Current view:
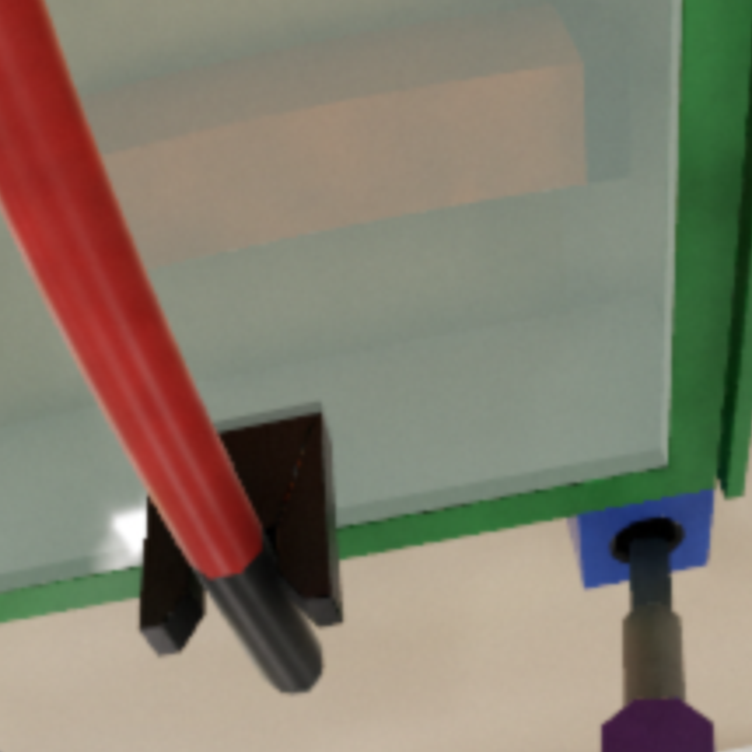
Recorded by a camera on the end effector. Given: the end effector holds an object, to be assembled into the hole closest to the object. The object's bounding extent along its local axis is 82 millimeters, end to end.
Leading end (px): (649, 548)
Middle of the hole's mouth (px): (647, 541)
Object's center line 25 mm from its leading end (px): (652, 638)
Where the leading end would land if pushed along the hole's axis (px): (647, 540)
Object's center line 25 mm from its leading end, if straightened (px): (680, 651)

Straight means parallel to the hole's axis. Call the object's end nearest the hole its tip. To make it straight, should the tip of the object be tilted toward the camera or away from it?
The tip should be tilted 14° toward the camera.

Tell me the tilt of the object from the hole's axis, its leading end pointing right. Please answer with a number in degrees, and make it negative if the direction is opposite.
10

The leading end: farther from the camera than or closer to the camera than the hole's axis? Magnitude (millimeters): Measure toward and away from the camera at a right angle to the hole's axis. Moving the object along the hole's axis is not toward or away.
0 mm
